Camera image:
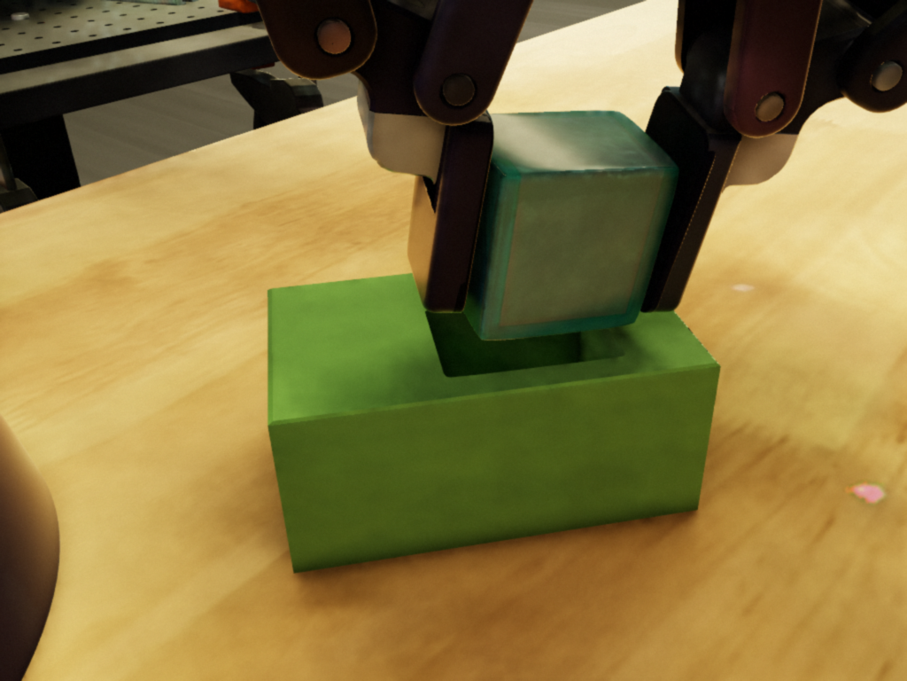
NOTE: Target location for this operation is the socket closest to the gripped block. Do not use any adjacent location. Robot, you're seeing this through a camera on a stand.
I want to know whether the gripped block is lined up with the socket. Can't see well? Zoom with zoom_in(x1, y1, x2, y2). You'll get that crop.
zoom_in(310, 110, 730, 530)
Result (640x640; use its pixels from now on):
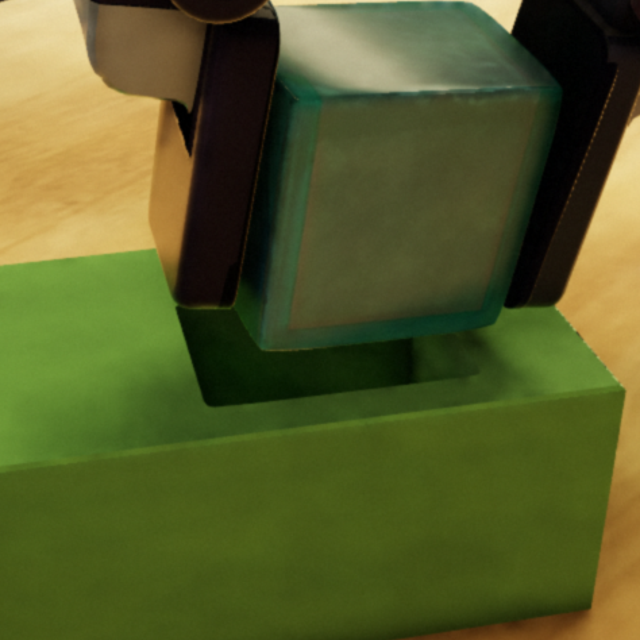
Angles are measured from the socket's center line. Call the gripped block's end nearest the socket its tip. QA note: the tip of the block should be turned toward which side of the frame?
Right
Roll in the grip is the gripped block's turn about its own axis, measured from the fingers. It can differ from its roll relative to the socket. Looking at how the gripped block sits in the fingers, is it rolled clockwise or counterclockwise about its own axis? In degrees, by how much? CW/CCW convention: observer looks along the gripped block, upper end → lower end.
9 degrees counterclockwise
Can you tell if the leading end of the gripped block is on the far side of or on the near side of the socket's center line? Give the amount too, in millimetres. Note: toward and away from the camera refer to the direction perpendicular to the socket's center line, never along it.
2.1 mm to the far side
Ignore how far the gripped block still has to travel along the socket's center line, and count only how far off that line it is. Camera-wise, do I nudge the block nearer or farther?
nearer
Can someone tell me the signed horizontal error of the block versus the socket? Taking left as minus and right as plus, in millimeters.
+2.8 mm
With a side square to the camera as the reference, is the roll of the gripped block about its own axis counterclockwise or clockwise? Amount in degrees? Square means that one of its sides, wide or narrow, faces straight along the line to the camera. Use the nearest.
31 degrees counterclockwise
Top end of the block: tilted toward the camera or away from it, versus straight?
Toward
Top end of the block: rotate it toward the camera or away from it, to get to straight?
Away
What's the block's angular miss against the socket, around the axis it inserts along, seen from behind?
9 degrees counterclockwise
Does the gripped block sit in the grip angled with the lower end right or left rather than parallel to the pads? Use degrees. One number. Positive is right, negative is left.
+1
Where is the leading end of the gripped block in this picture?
(342, 285)
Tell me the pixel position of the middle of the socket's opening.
(320, 338)
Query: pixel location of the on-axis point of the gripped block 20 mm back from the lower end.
(371, 151)
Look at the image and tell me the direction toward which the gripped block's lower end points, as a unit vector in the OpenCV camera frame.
[-0.12, 0.78, 0.62]
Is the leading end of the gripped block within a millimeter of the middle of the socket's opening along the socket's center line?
no
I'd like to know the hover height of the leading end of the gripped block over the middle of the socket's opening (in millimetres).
6.8
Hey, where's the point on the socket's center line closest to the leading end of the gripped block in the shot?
(320, 293)
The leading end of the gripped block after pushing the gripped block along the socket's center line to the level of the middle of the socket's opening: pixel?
(341, 330)
